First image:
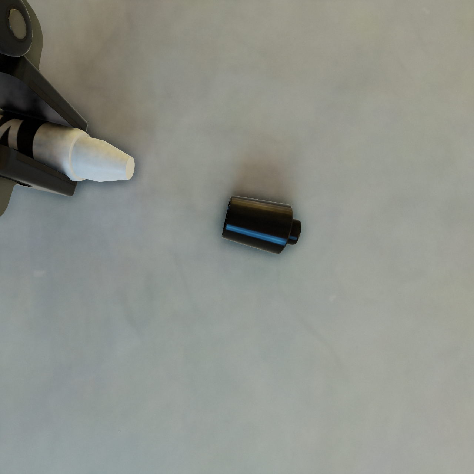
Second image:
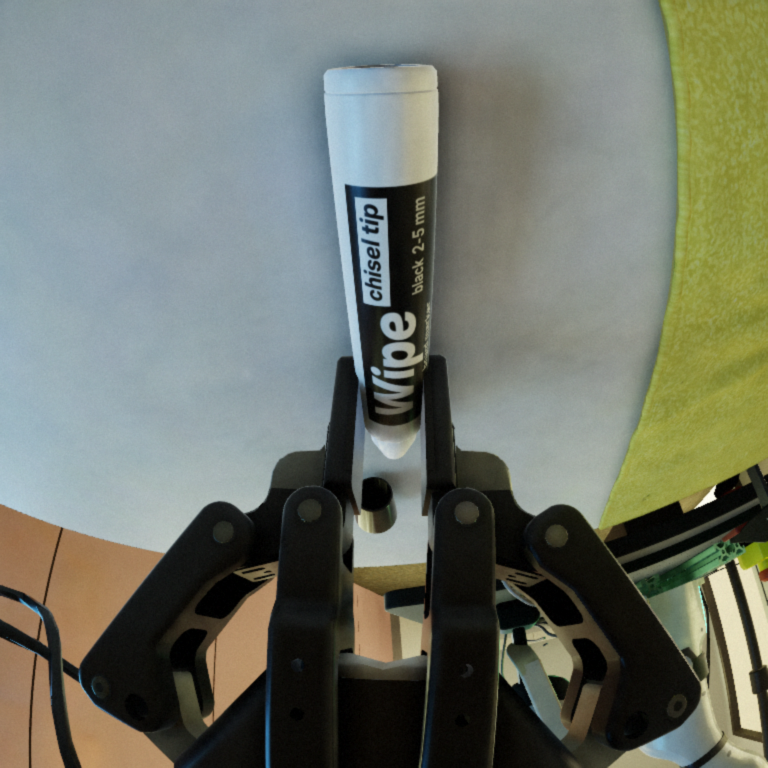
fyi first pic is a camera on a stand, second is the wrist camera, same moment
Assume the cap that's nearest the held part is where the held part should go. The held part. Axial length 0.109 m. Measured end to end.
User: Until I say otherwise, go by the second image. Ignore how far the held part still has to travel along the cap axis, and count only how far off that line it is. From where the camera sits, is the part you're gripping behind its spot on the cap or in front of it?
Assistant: In front

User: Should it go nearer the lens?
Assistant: No

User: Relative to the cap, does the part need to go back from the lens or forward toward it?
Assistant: Back from the lens, 2.3 mm.

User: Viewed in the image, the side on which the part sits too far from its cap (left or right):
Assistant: Right

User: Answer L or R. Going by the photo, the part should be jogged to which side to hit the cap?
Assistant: L
